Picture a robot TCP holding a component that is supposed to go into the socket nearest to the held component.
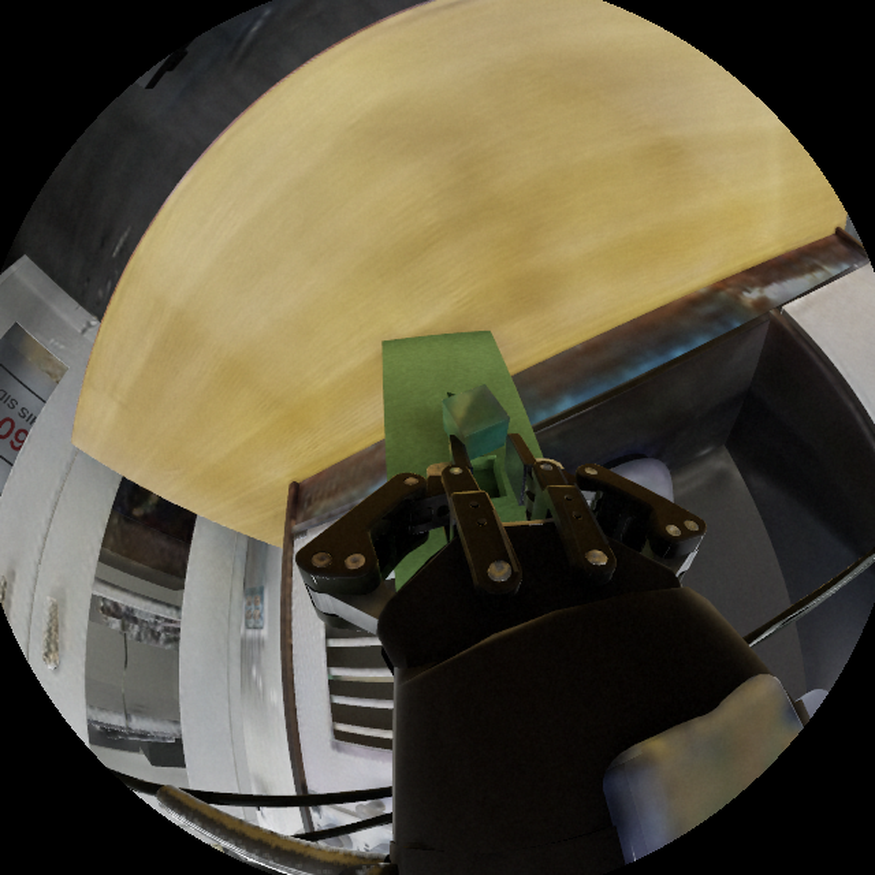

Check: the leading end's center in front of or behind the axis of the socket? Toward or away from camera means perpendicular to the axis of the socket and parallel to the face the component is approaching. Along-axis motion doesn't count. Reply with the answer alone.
Behind
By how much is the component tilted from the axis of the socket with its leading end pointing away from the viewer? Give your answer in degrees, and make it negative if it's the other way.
3
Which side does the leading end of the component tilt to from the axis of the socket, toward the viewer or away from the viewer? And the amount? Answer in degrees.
3 deg away
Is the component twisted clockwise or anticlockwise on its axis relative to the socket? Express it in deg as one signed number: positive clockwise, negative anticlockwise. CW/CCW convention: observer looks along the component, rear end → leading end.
-16
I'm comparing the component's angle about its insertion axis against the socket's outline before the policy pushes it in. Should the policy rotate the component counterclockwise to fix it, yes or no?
No.
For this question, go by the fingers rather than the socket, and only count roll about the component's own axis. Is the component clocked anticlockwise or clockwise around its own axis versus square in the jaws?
Anticlockwise
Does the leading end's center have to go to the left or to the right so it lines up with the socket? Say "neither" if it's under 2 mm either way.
Right
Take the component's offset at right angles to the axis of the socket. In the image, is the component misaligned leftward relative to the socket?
Yes
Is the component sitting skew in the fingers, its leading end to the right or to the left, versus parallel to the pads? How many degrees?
4 deg right
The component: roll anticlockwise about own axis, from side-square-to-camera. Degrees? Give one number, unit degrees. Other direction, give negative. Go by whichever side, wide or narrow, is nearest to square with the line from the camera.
31
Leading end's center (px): [473, 437]
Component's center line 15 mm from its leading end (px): [474, 420]
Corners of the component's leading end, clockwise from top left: [443, 428], [482, 413], [504, 445], [463, 463]
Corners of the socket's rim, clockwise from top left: [450, 461], [495, 454], [507, 496], [458, 503]
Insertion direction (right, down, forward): [0.03, 0.60, 0.80]
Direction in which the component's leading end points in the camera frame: [0.06, 0.56, 0.83]
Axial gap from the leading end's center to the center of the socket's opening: 16.4 mm
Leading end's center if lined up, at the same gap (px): [480, 462]
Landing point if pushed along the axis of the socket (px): [472, 453]
